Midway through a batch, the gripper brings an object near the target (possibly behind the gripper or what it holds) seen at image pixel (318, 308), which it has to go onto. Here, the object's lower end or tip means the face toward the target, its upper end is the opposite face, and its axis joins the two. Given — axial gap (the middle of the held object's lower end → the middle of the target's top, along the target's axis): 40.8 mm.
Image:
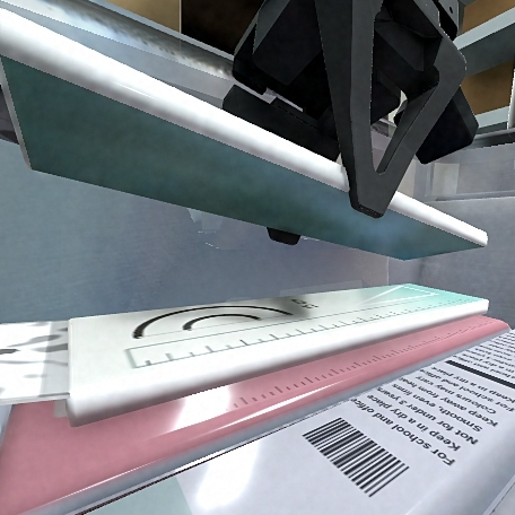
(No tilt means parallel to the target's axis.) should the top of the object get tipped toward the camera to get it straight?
yes
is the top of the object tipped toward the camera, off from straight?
no
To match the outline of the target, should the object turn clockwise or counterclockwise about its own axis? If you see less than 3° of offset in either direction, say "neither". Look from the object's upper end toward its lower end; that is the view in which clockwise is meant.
neither
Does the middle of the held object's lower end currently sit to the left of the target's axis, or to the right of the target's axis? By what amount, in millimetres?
right, 0.6 mm
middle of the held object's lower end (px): [323, 219]
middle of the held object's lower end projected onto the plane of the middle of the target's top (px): [320, 306]
